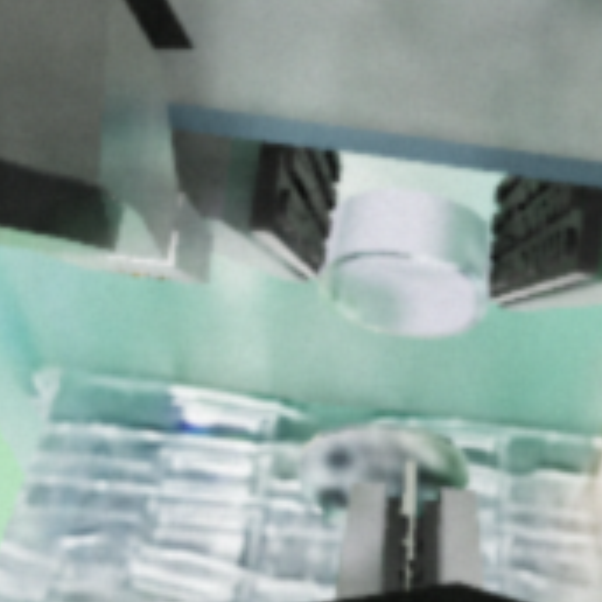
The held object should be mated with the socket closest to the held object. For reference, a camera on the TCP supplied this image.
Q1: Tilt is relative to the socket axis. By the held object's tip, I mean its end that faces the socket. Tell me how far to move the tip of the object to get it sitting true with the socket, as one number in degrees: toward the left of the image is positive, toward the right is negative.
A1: -3°

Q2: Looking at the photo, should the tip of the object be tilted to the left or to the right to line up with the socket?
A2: To the right.

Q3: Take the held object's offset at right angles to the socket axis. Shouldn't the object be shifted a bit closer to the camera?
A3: Yes

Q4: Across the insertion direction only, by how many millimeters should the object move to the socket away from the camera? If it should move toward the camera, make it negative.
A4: -2.0 mm

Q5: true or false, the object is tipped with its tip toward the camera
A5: false

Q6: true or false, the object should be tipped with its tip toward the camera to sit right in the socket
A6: true

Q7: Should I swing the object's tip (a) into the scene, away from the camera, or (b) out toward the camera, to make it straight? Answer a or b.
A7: b
